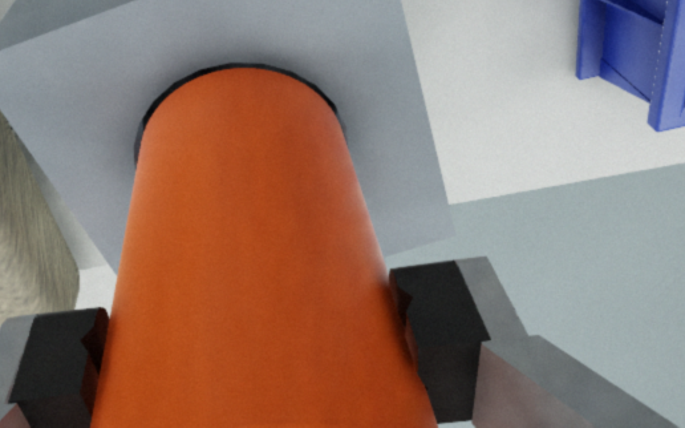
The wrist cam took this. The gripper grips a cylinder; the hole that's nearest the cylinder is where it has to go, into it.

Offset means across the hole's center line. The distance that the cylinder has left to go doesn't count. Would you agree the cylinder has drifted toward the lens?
Yes
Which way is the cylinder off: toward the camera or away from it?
Toward the camera, 2.7 mm.
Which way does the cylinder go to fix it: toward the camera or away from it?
Away from the camera, 2.7 mm.
